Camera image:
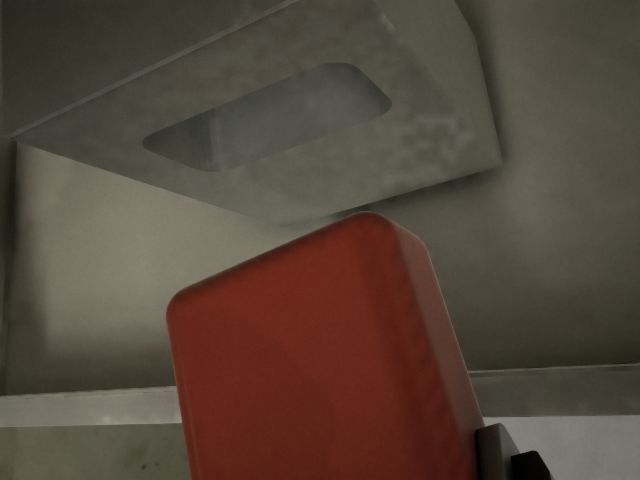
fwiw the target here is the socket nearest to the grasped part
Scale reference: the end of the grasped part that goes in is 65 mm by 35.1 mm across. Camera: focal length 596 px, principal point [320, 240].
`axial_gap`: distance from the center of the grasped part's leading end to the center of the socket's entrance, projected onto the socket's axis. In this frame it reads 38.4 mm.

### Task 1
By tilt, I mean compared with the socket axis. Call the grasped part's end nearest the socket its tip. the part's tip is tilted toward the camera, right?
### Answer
no
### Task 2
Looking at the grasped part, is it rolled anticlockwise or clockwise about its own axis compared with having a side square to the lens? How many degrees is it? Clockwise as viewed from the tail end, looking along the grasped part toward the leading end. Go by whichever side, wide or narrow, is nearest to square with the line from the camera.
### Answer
anticlockwise, 27.9 deg
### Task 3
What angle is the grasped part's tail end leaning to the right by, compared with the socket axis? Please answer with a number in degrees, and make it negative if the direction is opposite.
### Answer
5.9
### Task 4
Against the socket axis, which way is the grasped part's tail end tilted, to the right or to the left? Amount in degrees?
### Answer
right, 5.9 deg
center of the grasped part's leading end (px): [289, 259]
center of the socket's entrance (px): [266, 126]
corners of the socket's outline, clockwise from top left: [129, 143], [343, 54], [401, 109], [212, 175]
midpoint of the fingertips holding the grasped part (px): [362, 458]
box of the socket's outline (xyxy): [129, 54, 401, 175]
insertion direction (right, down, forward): [-0.13, -0.96, 0.24]
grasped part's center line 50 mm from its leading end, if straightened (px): [315, 464]
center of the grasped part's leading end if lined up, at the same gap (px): [282, 261]
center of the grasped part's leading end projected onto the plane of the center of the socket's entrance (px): [272, 122]
